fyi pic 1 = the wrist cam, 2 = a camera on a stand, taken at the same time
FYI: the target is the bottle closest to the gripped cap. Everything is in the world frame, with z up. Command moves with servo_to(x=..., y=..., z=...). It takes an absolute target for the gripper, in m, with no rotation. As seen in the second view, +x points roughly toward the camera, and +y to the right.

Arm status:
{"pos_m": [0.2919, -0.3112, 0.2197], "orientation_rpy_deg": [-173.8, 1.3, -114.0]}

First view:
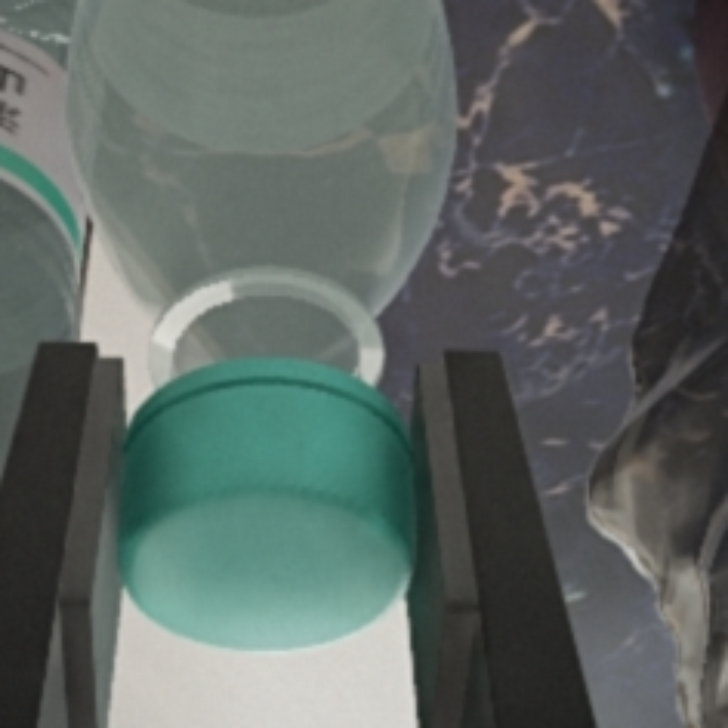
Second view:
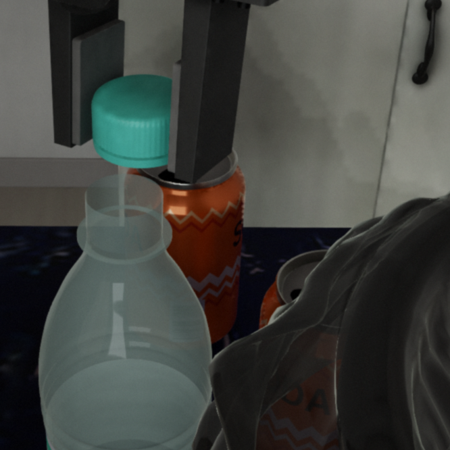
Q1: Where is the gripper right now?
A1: [0.2919, -0.3112, 0.2197]

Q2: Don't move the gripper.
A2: servo_to(x=0.2919, y=-0.3112, z=0.2197)
